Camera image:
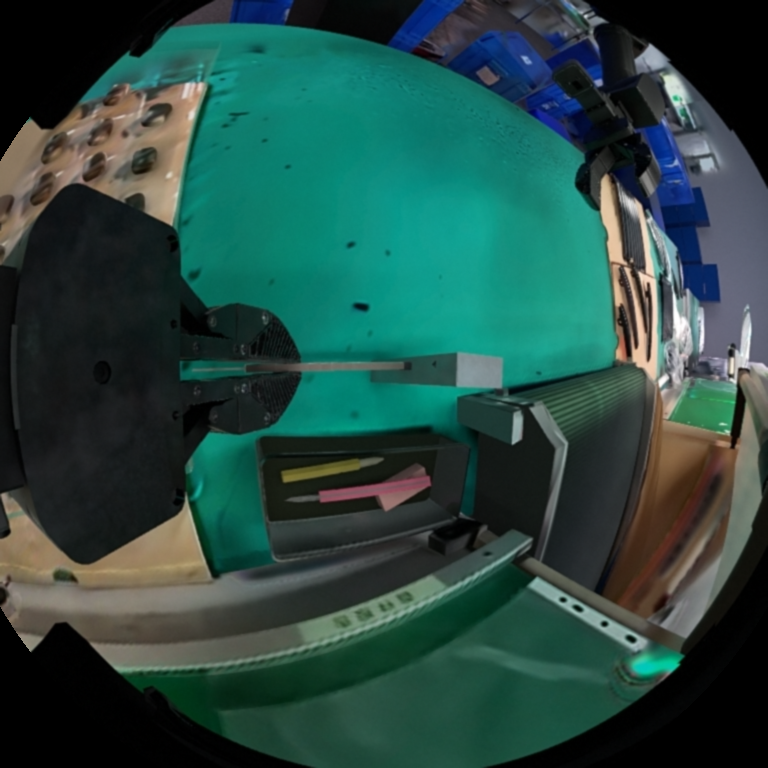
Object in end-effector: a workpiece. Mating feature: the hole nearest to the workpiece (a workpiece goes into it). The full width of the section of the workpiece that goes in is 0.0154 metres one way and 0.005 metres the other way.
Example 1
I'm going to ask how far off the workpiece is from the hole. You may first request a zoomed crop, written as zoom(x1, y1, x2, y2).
zoom(320, 320, 430, 430)
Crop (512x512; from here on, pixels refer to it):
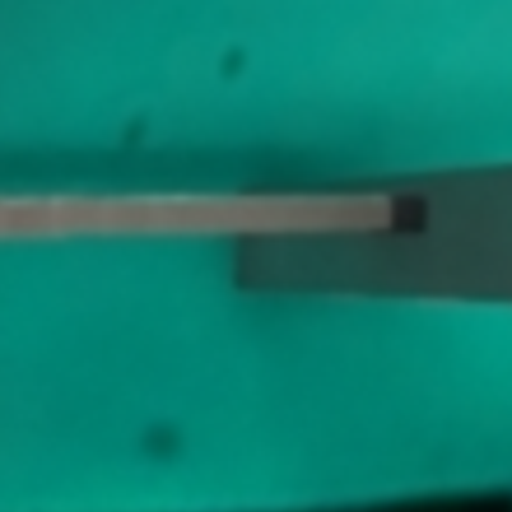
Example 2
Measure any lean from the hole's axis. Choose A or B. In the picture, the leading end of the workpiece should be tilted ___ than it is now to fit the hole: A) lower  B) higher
A
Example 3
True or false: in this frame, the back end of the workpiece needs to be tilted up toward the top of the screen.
True
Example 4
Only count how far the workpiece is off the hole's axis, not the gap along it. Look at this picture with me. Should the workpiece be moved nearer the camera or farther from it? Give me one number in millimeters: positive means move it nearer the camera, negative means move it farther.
+2.7 mm
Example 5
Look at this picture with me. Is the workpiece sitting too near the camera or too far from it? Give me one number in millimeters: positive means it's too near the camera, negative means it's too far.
-2.7 mm
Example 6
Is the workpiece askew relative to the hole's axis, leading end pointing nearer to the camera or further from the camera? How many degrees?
1° nearer
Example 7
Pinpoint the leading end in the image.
(371, 212)
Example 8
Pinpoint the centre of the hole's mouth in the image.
(398, 212)
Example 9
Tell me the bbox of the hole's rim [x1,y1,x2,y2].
[370, 189, 427, 234]
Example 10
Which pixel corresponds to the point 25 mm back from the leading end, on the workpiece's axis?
(227, 213)
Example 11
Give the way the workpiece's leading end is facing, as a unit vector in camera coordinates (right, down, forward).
[0.90, -0.03, 0.44]
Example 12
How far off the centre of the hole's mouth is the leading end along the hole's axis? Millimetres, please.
3.3 mm
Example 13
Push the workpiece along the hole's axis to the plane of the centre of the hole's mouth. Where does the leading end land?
(389, 213)
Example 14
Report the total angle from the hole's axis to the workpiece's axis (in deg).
4
